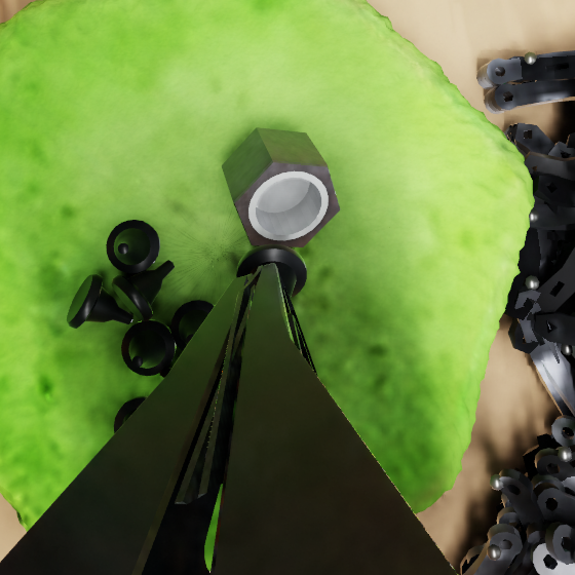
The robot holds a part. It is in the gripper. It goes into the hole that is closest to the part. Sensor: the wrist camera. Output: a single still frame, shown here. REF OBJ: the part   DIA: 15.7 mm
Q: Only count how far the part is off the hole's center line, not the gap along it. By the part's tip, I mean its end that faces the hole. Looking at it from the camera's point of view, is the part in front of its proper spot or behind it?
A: behind
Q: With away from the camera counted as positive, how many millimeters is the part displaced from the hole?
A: 1.0 mm
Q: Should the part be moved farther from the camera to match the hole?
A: No
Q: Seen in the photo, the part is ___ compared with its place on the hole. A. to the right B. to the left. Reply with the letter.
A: B
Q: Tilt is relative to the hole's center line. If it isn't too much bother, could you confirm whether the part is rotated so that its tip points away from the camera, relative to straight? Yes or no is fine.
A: Yes
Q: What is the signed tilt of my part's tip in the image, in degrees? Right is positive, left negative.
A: 10°
